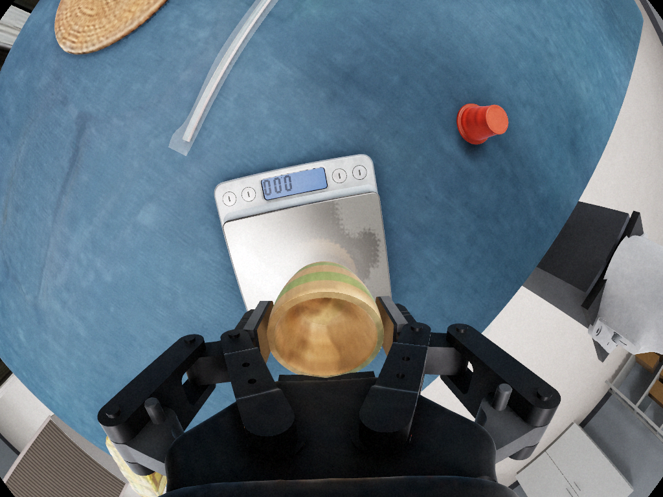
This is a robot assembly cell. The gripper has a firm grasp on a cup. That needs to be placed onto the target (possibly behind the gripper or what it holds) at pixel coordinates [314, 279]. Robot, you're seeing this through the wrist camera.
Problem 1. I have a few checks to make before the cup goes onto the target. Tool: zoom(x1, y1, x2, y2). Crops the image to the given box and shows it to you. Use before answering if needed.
zoom(200, 110, 550, 460)
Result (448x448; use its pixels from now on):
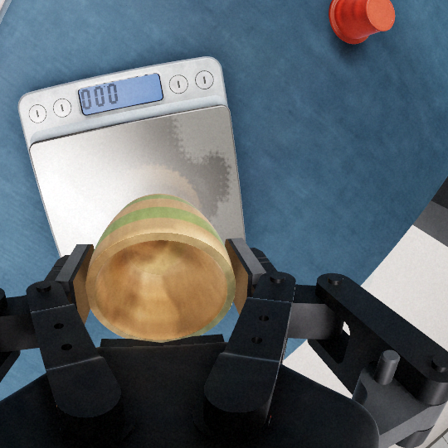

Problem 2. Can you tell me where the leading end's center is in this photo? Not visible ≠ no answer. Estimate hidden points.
(159, 236)

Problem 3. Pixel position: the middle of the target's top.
(146, 216)

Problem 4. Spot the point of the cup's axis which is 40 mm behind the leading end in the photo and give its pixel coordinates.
(161, 287)

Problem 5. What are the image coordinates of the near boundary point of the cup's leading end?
(153, 193)

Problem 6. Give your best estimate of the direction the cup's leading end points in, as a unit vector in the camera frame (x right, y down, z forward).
[-0.04, -0.37, 0.93]

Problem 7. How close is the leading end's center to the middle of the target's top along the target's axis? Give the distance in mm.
6 mm

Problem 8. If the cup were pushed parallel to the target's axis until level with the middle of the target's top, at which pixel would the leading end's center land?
(158, 230)

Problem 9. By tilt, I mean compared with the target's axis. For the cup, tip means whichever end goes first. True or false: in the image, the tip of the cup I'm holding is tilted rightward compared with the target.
True

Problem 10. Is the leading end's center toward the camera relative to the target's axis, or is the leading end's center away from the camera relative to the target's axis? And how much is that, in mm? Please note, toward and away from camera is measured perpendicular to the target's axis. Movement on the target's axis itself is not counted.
Away, 9 mm

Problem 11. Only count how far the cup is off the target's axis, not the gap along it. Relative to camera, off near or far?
Far

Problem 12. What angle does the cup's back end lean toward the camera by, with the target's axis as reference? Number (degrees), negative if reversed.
-5

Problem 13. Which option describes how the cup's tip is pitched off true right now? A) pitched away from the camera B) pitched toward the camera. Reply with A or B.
B

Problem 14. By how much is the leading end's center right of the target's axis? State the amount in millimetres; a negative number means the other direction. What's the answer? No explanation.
5

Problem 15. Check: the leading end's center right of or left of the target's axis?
Right
